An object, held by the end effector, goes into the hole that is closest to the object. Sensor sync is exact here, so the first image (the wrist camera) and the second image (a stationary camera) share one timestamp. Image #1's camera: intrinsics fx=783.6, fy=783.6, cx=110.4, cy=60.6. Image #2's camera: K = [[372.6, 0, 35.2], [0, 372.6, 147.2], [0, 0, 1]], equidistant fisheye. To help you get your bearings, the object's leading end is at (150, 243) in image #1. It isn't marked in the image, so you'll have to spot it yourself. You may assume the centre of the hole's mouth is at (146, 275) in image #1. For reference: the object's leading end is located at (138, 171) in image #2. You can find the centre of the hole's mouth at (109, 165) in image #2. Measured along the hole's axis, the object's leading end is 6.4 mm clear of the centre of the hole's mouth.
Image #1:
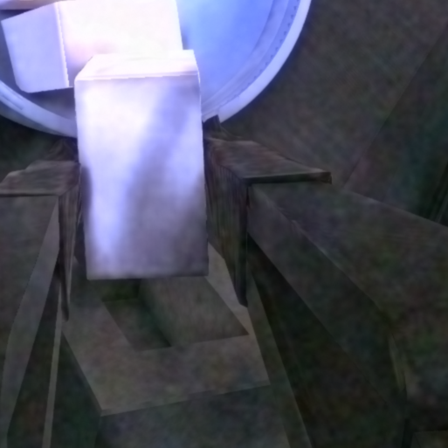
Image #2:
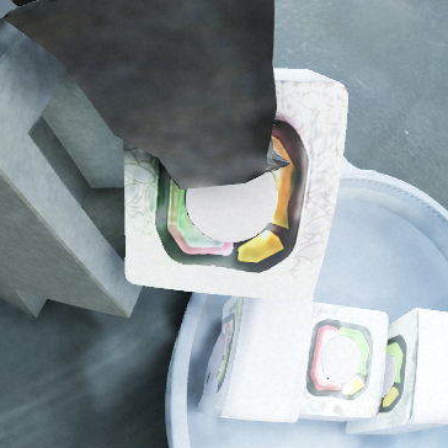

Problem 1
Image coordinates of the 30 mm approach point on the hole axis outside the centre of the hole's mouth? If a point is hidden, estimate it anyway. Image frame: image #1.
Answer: (175, 142)
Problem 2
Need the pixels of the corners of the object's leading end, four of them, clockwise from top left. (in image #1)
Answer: (104, 215), (200, 211), (209, 280), (87, 283)
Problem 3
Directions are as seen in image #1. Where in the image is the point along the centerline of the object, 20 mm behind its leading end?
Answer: (144, 146)
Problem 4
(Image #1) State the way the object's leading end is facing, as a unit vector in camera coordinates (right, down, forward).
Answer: [0.06, 0.99, 0.12]
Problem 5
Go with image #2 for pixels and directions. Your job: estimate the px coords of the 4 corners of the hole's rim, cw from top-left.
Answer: (84, 51), (159, 185), (127, 268), (26, 134)
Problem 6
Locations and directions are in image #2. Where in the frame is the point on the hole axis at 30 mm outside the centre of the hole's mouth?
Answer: (252, 155)
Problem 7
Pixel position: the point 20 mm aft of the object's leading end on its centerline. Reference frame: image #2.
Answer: (238, 176)
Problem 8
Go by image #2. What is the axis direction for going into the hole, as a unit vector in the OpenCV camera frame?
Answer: [-0.70, 0.08, 0.71]
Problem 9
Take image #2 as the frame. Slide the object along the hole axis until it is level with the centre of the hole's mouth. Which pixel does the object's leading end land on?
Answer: (111, 172)
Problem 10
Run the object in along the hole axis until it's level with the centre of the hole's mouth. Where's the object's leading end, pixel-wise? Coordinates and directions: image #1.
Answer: (144, 270)
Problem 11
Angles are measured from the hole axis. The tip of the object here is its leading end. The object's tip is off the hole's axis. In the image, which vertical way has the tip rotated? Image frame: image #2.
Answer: Up
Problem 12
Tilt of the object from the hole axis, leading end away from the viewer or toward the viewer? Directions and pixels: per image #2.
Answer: toward
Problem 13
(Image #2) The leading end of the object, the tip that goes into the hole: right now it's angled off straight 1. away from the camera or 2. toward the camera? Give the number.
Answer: 2
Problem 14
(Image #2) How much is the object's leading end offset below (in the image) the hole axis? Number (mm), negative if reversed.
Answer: 1.5
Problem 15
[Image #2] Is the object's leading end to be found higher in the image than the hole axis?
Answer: no
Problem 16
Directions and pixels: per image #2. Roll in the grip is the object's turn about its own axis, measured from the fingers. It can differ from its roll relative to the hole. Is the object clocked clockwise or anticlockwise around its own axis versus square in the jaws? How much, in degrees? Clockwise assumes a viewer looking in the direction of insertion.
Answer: clockwise, 6 deg
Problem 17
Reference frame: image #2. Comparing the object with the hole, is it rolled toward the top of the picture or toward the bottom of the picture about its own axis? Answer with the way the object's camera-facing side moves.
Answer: up
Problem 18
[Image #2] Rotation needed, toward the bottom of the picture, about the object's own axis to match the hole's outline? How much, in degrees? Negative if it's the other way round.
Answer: 28
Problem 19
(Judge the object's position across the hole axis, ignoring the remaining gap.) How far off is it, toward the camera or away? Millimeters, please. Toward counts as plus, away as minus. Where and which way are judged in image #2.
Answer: -0.9 mm
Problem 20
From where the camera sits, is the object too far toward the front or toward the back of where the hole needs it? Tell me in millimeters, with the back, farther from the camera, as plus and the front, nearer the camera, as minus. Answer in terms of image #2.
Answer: +0.9 mm
